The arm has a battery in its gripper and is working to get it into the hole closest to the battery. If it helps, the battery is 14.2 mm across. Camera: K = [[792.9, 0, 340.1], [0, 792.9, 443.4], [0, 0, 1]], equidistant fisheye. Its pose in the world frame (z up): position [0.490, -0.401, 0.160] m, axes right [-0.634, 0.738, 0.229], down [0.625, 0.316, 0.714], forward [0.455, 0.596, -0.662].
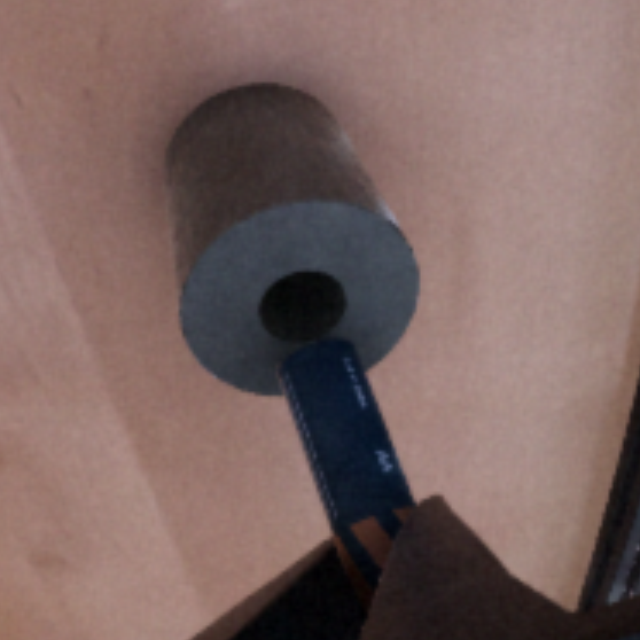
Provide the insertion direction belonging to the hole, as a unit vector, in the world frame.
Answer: [0.00, 0.00, -1.00]
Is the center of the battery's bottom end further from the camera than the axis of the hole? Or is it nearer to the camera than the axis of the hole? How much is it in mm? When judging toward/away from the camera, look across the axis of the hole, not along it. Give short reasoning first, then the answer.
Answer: Leading end at [315, 358], hole at [303, 307]
Gap along the axis ≈ 4.2 mm
Pushed straight in, it lands at [310, 342]
Its miss has a component of 35.7 px further from the camera
Scale that way ≈ 4.49 px/mm
Offset = 35.7 / 4.49 = 8.0 mm
Final answer: 8.0 mm further
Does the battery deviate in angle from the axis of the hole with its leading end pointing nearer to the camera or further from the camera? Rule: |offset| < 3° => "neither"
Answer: Nearer
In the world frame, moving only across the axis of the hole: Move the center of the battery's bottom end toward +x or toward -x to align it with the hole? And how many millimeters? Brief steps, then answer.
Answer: Move to the right ≈ 0.6 mm, along [-0.80, 0.60, 0.00]
Move further from the camera ≈ -8.0 mm, along [0.60, 0.80, 0.00]
x: 0.6 × -0.8 + -8.0 × 0.6 = -5.3 mm
Final answer: 5.3 mm -x
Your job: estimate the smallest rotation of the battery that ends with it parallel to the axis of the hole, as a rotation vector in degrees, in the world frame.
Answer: [21, -14, 0]
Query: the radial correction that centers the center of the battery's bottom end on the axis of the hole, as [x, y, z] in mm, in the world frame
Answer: [-5.3, -6.0, 0.0]
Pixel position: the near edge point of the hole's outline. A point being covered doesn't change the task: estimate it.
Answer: [291, 273]
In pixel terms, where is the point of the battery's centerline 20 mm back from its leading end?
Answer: [354, 464]
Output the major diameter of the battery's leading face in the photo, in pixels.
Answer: 83
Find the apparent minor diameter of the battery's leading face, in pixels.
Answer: 32
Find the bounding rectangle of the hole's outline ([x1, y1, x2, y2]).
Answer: [258, 270, 346, 342]
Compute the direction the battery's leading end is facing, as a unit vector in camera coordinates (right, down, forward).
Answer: [-0.33, -0.90, 0.28]
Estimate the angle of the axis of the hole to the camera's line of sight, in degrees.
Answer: 38
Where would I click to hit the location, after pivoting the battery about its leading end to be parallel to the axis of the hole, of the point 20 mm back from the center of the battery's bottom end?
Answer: [342, 441]
